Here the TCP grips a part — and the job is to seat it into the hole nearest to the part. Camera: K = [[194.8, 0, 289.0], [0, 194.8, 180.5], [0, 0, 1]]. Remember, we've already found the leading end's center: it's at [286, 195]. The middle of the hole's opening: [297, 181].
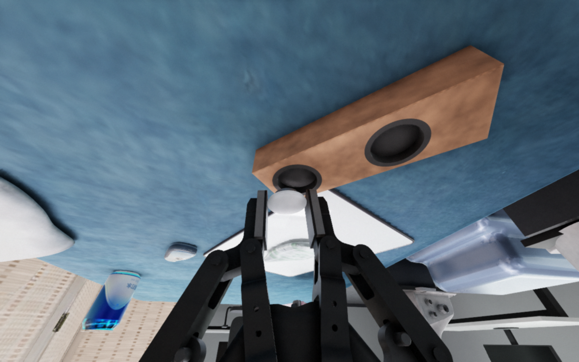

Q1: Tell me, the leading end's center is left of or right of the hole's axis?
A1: Left
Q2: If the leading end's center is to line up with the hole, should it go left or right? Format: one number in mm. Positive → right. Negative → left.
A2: 8
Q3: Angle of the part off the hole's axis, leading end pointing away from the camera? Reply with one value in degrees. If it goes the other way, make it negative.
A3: -1
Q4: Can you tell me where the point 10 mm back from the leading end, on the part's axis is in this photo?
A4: [287, 206]
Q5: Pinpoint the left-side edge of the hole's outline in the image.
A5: [277, 181]
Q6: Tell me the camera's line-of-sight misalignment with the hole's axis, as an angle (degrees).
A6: 51°
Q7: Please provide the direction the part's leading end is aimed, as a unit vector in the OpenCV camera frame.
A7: [-0.06, -0.78, 0.62]
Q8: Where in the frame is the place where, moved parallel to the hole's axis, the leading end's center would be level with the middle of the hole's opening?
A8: [286, 181]
